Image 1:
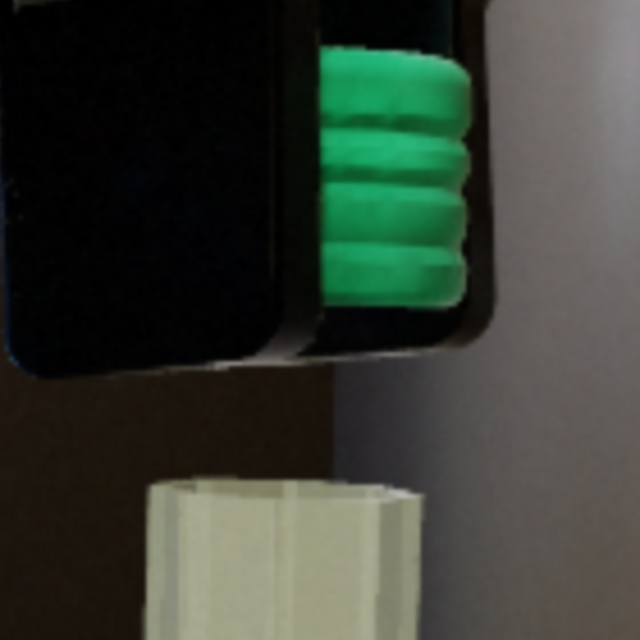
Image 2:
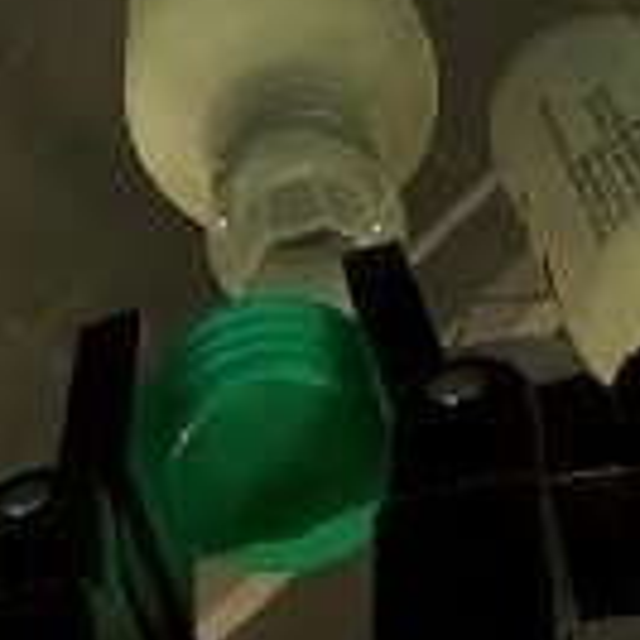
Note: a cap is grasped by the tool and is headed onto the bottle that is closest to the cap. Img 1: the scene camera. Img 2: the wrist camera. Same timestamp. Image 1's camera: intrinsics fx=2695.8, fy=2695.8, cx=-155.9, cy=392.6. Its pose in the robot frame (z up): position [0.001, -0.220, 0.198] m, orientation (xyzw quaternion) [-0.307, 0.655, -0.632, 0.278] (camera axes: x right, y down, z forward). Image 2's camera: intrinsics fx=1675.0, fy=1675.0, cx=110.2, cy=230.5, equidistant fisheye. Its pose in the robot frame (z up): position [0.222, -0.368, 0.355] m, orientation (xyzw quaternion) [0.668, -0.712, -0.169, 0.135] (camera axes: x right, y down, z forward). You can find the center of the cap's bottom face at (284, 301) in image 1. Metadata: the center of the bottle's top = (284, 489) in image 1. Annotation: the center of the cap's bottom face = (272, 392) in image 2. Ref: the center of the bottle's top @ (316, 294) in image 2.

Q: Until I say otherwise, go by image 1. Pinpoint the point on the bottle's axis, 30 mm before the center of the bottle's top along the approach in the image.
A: (296, 93)
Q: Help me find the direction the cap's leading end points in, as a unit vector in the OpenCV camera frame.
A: [-0.03, 1.00, 0.05]
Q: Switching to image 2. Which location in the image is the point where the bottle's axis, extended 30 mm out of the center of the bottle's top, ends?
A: (339, 430)
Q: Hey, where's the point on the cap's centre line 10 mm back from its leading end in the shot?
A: (277, 441)
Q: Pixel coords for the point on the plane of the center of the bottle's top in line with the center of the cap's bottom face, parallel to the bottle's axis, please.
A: (266, 331)
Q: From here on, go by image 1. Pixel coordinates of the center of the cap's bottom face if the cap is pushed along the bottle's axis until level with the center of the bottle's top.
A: (277, 497)
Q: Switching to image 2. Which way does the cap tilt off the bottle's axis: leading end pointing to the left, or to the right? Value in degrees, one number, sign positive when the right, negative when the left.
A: 0
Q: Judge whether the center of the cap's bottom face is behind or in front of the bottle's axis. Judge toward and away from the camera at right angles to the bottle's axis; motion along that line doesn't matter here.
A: behind
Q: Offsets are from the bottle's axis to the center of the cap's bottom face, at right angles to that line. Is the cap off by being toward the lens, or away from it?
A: Away from the lens, 3.8 mm.
